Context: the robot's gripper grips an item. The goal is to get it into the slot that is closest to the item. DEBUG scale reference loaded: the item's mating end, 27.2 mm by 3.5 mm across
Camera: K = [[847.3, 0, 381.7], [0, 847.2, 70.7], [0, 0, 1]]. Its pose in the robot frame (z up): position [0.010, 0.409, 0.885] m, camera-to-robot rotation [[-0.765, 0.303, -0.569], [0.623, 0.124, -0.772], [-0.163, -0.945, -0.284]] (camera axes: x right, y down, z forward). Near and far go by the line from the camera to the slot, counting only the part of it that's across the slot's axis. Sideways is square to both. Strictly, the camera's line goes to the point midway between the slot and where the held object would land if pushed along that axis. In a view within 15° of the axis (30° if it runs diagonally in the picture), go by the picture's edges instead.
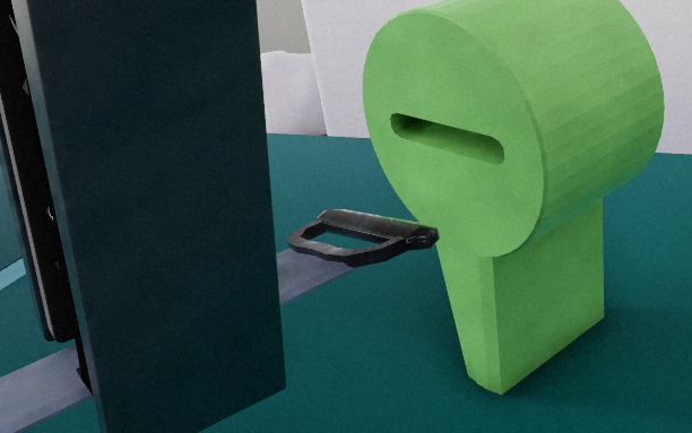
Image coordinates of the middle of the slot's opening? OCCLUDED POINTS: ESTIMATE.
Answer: (443,137)

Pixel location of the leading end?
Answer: (385,221)

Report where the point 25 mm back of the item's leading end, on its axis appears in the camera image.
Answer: (231,296)

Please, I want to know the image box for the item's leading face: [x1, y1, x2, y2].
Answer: [336, 205, 445, 240]

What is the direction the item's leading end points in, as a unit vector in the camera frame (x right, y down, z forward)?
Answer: [0.79, -0.28, 0.55]

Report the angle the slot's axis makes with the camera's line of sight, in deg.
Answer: 53

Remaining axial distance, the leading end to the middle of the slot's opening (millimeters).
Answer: 24.7 mm

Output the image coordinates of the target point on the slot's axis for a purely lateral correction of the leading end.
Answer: (328,192)

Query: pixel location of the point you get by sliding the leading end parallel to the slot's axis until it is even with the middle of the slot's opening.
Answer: (503,159)

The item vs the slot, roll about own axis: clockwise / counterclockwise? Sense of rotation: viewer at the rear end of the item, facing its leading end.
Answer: counterclockwise

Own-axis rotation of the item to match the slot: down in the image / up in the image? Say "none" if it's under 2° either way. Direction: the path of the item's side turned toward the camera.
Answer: down

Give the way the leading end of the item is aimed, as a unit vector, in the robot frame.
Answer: [-1.00, 0.03, -0.01]

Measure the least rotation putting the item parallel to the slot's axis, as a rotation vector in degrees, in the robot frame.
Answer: [0, 1, 2]

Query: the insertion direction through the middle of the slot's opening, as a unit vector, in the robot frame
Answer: [-1.00, 0.00, 0.00]

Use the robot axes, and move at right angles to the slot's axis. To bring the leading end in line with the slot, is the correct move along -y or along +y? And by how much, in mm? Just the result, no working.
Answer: 14.1 mm -y

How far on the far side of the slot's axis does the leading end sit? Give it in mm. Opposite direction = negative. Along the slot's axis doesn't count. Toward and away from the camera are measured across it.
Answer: -11.8

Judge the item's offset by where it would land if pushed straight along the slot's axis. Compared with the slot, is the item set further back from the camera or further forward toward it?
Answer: Further forward

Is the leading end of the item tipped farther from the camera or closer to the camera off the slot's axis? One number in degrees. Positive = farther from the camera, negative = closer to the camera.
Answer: -1

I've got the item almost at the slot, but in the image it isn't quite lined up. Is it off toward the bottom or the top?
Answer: bottom

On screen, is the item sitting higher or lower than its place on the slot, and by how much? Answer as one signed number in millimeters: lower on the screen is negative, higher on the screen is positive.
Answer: -7.7 mm
